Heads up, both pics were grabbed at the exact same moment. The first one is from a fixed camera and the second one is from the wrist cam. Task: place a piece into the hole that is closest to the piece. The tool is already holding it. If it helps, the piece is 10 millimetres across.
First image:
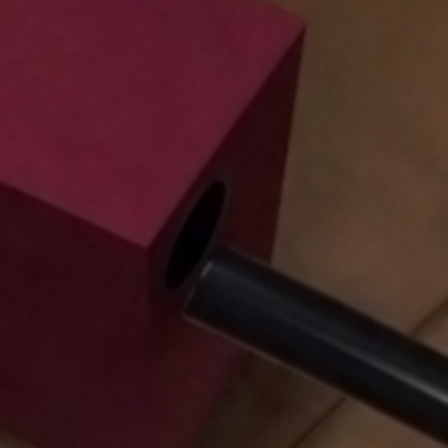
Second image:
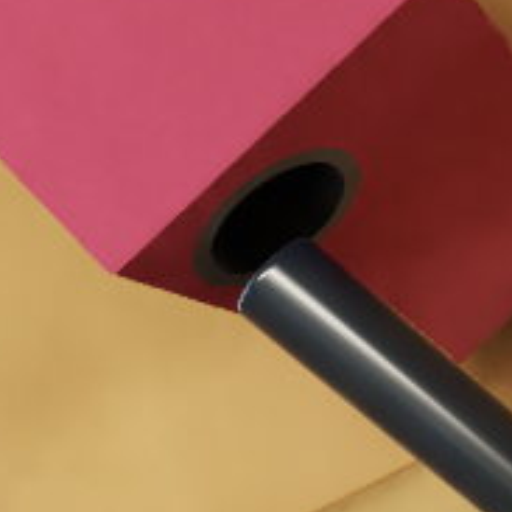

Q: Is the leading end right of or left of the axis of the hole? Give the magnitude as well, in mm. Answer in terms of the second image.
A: left, 4.0 mm
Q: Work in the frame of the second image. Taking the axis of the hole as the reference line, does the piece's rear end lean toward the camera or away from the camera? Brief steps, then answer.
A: If it were straight, the piece would be seen about 67° from end-on
It's seen about 75° from end-on
Its rear end leans 75 - 67 = 8° away from the camera, so its leading end points toward the camera
Answer: away
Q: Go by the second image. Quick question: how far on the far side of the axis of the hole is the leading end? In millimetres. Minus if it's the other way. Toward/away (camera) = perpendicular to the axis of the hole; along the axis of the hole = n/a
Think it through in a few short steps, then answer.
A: The second image: leading end at (274, 274), hole at (279, 219)
The first image: leading end at (198, 277), hole at (196, 235)
Let g be the gap along the axis, d the offset away from the second image's camera, and s the offset to the right in the second image
s ≈ -4.0 mm
In the second image it looks 3.4 mm out along the axis: 0.91 g + 0.42 d + 0.01 s = 3.4
In the first image it looks 4.4 mm across the axis (down is positive): 0.67 d - 0.75 s = 4.4
Solving: g = 2.8 mm, d = 2.1 mm
Answer: +2.1
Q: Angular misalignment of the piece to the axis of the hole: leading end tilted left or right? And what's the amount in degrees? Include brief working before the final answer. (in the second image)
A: Leading end at (274, 274)
20 mm back along its center line: (445, 418)
If it were straight, that would be at (421, 431)
The difference has a component of 26.2 px right
At about 10.34 px/mm, that's 26.2 / 10.34 = 2.5 mm
Its rear end leans asin(2.5 / 20) = 7° that way, so its leading end points left
Answer: left, 7 deg
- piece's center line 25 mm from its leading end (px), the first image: (388, 371)
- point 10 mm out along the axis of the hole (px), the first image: (271, 271)
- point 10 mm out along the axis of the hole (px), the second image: (354, 299)
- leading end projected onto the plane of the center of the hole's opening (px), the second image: (253, 252)
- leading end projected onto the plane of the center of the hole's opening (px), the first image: (178, 267)
